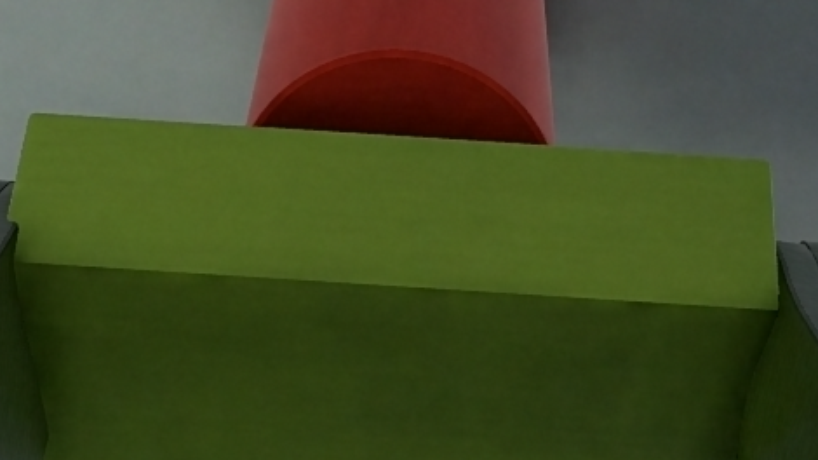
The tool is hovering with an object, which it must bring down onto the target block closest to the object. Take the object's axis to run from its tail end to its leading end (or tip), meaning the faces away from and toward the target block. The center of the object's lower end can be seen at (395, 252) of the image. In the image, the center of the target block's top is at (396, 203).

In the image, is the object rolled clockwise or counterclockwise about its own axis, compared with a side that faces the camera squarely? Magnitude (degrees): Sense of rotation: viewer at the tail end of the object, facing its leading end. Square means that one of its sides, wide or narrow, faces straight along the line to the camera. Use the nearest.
counterclockwise, 1 degree

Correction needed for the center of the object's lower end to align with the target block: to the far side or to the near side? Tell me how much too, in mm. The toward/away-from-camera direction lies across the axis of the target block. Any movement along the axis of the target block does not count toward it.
0 mm

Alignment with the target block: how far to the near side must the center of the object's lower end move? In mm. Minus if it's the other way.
0

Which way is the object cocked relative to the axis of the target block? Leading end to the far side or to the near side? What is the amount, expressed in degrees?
near side, 23 degrees

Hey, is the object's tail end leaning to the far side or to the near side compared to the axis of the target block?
far side

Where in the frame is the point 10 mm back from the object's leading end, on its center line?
(386, 363)

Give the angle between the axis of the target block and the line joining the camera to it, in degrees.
27 degrees

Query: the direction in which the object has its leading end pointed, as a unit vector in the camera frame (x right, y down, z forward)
[0.05, -0.81, 0.59]

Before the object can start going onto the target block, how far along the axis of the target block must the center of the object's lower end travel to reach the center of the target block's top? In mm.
7 mm

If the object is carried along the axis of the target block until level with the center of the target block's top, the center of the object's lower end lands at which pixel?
(398, 206)
